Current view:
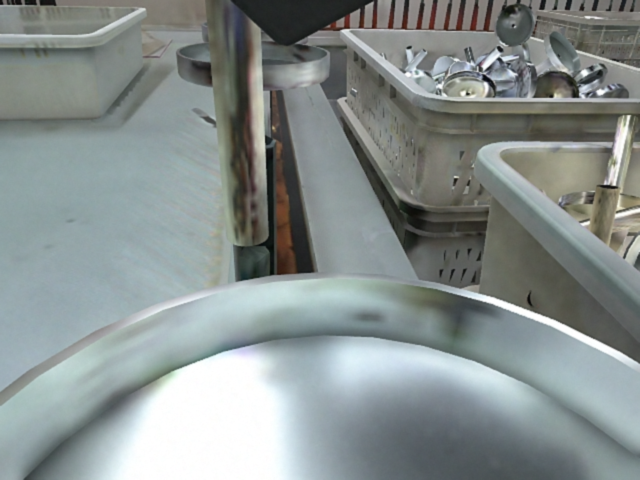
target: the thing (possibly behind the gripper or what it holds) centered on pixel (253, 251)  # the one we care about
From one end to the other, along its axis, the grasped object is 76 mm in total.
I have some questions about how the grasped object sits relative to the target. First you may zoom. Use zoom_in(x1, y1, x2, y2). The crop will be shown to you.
zoom_in(180, 140, 320, 280)
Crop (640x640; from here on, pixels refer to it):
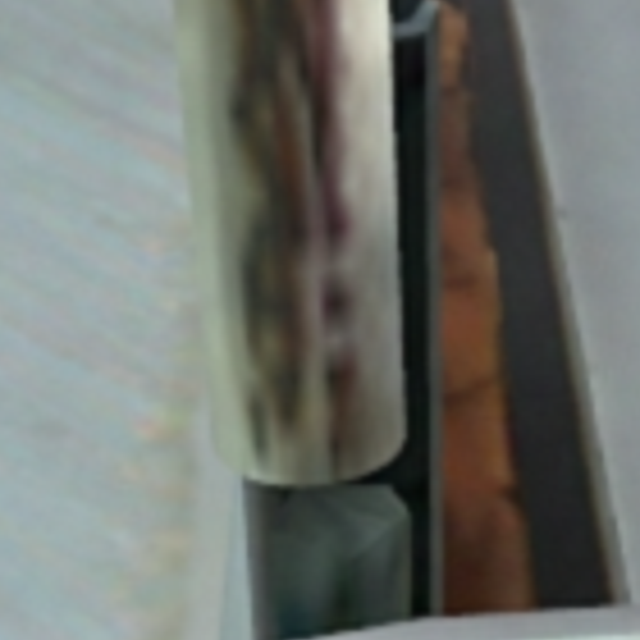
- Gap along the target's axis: 0.9 mm
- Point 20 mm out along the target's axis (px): (324, 210)
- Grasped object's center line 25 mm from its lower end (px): (285, 70)
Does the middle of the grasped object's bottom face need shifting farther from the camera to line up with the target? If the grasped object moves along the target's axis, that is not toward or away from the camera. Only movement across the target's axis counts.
No
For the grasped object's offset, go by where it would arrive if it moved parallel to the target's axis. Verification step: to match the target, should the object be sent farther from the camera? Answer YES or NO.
NO
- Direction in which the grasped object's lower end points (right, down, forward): [-0.02, 0.86, 0.52]
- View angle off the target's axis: 59 degrees
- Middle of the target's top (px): (338, 508)
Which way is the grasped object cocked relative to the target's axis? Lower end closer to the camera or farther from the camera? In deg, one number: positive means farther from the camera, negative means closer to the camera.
+2
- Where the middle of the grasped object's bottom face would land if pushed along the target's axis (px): (310, 448)
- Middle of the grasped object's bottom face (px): (309, 436)
